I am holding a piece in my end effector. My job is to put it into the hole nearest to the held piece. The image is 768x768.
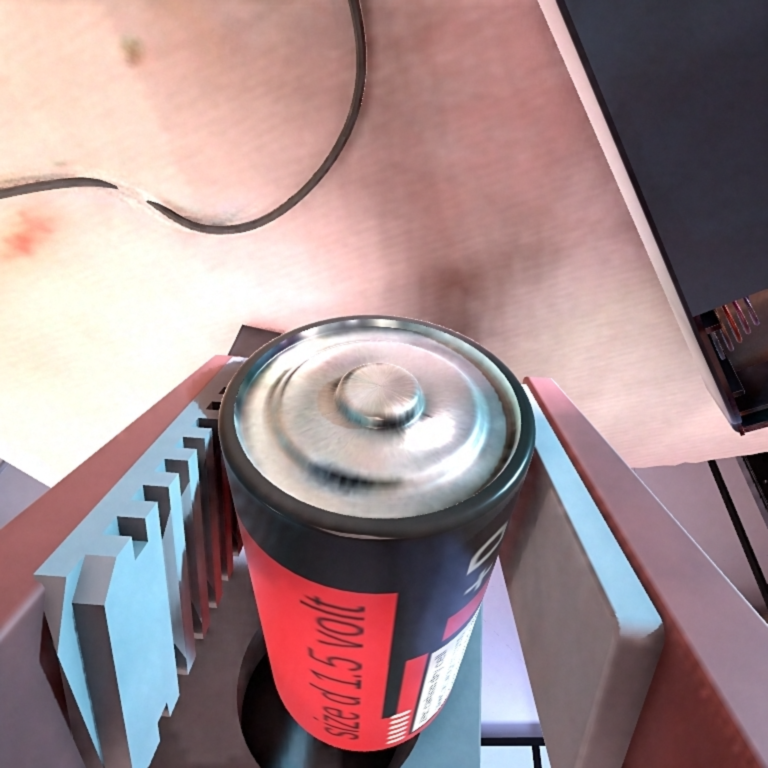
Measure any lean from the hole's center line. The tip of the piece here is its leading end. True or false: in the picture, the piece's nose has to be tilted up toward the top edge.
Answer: True

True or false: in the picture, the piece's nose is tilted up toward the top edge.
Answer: False

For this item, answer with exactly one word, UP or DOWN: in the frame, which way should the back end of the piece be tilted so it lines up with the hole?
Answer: DOWN

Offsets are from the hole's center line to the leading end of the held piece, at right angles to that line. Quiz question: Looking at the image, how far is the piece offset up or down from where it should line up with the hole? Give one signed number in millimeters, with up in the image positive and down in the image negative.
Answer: +4.9 mm

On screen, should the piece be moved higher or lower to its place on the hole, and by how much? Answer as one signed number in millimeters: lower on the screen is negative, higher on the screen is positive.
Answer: -4.9 mm

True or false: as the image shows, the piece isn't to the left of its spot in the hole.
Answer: True

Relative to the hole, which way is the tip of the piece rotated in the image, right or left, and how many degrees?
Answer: Right, 7 degrees

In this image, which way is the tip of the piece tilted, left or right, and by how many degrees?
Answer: Right, 7 degrees
